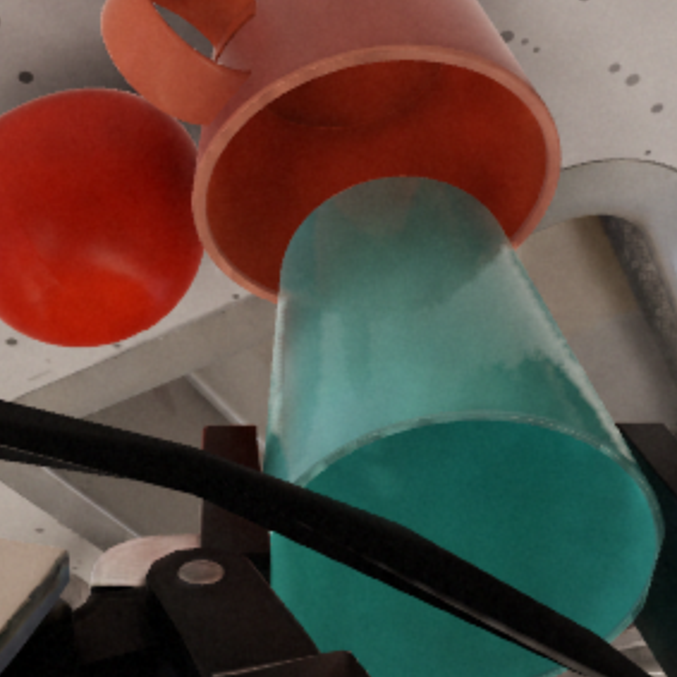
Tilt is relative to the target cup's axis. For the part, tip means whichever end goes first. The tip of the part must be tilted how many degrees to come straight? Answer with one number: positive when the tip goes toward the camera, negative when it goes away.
+17°

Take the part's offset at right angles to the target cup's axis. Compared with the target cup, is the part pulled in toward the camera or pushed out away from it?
Pushed out

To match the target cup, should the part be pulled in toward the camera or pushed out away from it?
Pulled in
